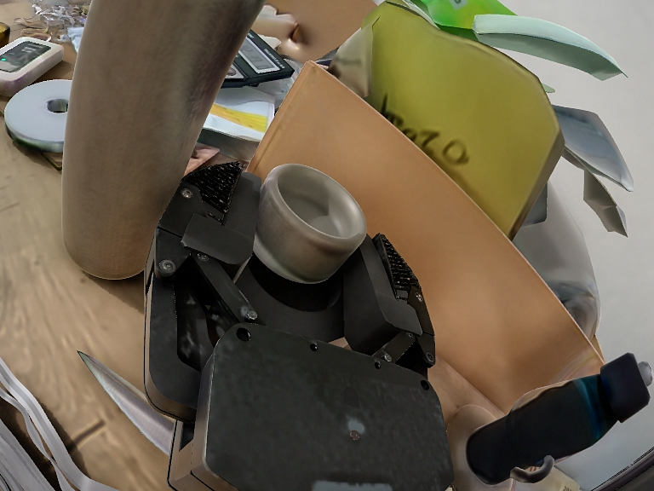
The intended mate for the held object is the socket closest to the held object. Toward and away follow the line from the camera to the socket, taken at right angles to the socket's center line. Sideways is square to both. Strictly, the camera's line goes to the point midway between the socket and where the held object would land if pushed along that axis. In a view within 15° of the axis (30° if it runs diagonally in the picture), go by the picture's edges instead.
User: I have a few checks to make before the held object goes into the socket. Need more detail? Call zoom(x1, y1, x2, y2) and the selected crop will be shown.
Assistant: zoom(170, 160, 400, 390)
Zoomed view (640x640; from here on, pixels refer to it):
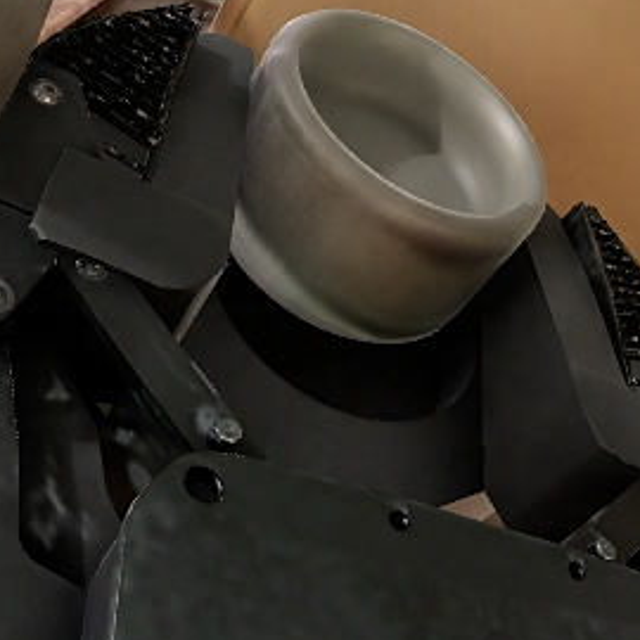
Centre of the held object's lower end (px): x=334, y=230
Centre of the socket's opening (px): x=349, y=286
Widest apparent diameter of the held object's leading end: 277 px
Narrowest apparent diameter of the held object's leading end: 174 px
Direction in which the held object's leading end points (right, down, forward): [-0.52, 0.63, 0.57]
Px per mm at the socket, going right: 4.9
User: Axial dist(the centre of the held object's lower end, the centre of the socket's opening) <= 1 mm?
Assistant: Yes
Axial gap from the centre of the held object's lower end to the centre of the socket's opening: 0.8 mm
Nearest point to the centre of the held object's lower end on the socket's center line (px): x=351, y=284
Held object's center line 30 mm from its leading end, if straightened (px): x=406, y=134
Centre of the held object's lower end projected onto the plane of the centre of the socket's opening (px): x=333, y=232
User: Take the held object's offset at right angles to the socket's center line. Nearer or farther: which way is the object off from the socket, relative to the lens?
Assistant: Farther
